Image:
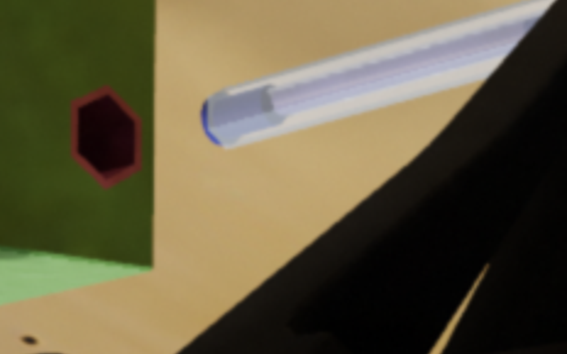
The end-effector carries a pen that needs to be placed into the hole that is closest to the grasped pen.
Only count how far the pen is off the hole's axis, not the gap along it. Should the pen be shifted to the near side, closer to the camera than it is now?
Yes

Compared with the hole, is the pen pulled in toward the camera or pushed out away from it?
Pushed out

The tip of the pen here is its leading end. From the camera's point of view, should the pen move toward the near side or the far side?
Toward the near side.

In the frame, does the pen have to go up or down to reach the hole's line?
It has to go up in the frame.
